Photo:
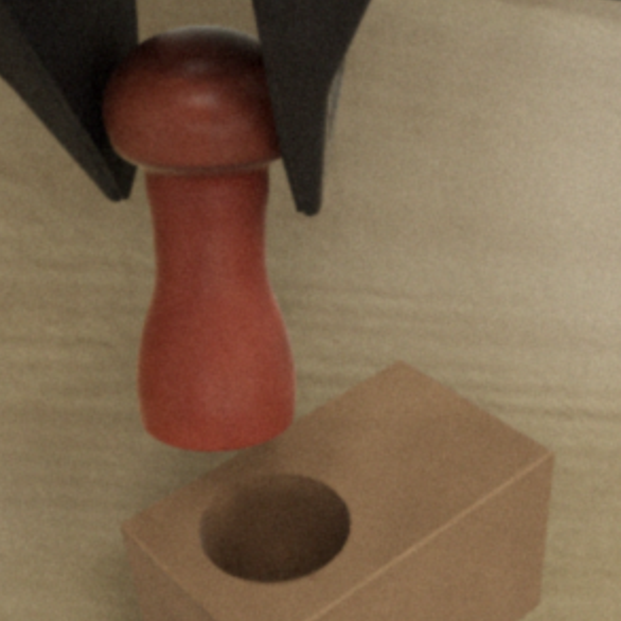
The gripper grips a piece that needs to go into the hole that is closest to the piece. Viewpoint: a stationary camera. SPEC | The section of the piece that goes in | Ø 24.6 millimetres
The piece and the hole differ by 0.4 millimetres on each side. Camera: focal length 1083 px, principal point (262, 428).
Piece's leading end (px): (218, 417)
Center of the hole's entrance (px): (274, 525)
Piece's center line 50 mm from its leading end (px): (203, 86)
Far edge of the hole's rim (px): (266, 474)
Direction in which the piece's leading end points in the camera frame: [0.02, 0.89, 0.46]
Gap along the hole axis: 22.2 mm
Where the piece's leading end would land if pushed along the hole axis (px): (233, 518)
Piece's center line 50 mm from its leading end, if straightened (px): (170, 114)
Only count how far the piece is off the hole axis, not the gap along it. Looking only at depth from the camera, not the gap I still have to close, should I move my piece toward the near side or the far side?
Toward the near side.
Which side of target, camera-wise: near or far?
Far.
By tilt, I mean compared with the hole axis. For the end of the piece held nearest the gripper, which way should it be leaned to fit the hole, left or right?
left
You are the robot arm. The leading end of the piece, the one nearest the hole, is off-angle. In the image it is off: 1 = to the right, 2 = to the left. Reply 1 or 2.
2
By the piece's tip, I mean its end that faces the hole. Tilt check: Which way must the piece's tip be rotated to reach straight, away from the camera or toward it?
The tip must be rotated 13° away from the camera.
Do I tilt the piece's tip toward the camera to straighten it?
No.
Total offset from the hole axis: 7.2 mm
